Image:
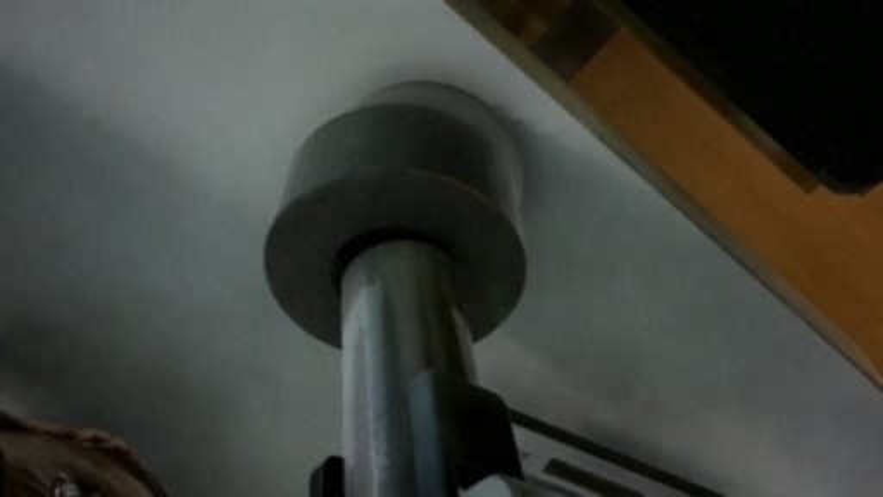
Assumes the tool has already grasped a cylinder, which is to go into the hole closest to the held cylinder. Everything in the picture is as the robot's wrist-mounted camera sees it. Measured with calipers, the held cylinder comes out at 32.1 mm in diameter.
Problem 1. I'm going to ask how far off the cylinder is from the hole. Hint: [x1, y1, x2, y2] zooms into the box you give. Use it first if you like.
[230, 180, 540, 490]
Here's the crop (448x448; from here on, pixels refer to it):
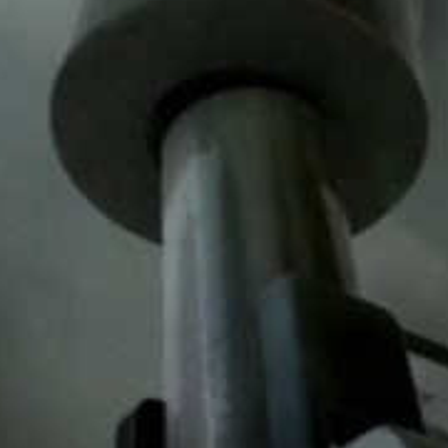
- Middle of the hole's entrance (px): (239, 141)
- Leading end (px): (247, 149)
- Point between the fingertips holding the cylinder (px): (253, 362)
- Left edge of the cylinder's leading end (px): (162, 151)
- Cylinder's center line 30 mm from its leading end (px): (260, 274)
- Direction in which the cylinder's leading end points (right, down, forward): [-0.12, -0.66, 0.74]
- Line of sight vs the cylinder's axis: 44.4°
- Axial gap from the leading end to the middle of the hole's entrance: 3.9 mm
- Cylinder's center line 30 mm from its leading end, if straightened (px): (238, 273)
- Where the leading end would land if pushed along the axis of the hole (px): (248, 135)
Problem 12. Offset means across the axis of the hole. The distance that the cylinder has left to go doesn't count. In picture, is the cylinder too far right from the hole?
Yes
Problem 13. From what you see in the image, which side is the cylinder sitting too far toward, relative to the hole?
The right
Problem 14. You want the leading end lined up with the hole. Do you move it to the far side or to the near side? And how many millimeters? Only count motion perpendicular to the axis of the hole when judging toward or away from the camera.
Far side, 1.8 mm
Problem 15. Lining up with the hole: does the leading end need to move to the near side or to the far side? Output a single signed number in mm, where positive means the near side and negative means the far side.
-1.8
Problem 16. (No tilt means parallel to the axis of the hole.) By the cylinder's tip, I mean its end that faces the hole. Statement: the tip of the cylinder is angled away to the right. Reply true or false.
false
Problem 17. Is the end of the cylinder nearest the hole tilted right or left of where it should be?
left
